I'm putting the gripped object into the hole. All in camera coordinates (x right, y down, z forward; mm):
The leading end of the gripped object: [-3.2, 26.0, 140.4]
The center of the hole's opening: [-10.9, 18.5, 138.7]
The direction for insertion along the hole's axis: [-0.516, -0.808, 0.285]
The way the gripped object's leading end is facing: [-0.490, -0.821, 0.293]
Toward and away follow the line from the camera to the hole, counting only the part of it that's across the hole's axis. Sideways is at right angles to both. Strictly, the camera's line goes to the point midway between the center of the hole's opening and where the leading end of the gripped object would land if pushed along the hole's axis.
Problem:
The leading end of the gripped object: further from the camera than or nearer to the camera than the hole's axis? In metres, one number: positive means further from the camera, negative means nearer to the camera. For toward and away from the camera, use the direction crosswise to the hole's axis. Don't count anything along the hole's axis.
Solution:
0.0043
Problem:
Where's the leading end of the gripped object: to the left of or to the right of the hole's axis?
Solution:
Right
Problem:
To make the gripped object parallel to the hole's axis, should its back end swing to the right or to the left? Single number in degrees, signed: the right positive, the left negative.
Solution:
2
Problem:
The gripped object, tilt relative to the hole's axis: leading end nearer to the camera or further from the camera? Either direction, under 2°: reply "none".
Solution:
none
